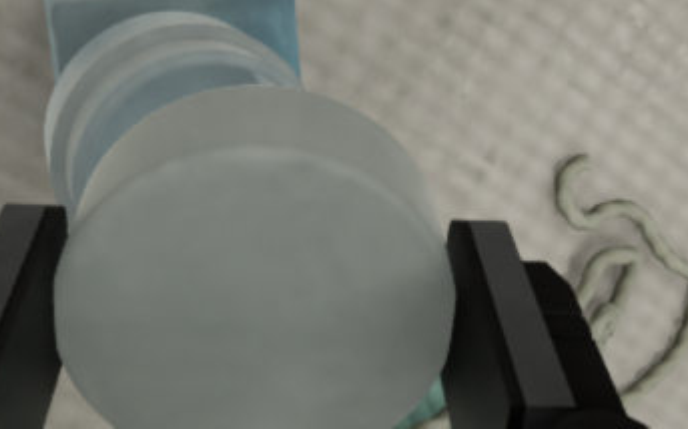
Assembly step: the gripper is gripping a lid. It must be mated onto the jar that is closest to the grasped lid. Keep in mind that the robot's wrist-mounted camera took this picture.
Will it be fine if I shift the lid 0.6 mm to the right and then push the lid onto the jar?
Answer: Not yet. That move goes the wrong way. Tilt the lid's tail end 15.4 deg to the right and 14.5 deg toward the top of the picture, pivoting on its leading end. Shift the lid 0.6 mm to the left. Then guide it straight on.

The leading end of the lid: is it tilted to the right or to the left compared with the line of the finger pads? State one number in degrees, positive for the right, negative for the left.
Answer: 0.6
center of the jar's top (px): (208, 181)
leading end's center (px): (260, 244)
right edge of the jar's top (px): (336, 170)
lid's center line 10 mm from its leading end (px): (258, 287)
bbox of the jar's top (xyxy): [74, 52, 333, 305]
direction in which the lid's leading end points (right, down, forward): [-0.06, -0.44, 0.90]
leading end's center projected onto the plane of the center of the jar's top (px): (212, 182)
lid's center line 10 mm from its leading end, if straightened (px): (278, 268)
